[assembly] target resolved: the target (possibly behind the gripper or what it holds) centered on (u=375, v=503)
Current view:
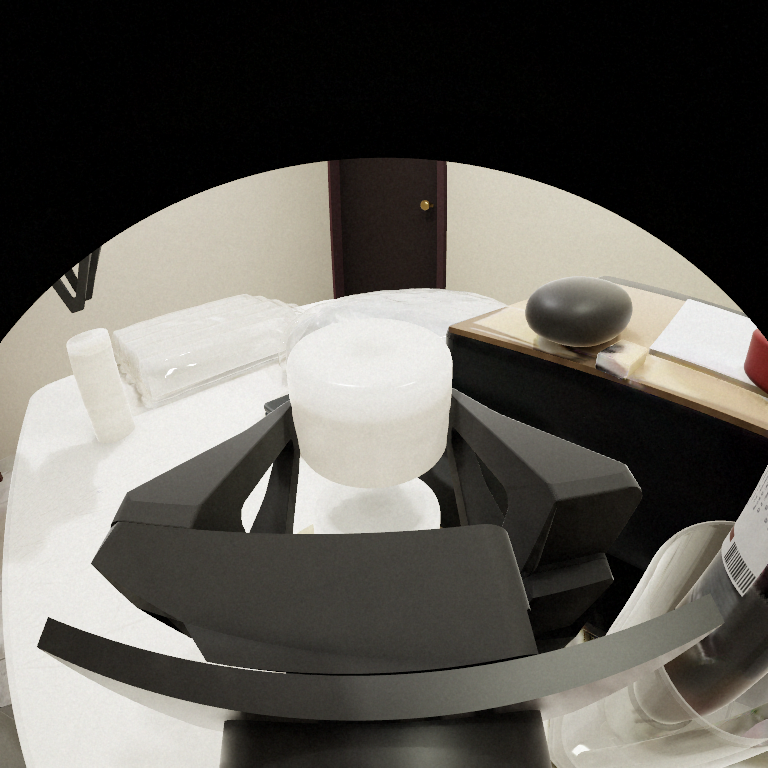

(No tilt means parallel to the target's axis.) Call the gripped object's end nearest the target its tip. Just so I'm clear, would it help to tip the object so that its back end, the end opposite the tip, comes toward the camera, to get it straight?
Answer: No

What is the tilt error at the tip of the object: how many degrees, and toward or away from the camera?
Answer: 6.5° away from the camera

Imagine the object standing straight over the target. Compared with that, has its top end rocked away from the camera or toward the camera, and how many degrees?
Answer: Toward the camera, 6.5 degrees.

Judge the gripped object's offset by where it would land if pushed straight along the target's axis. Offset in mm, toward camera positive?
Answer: -2.6 mm
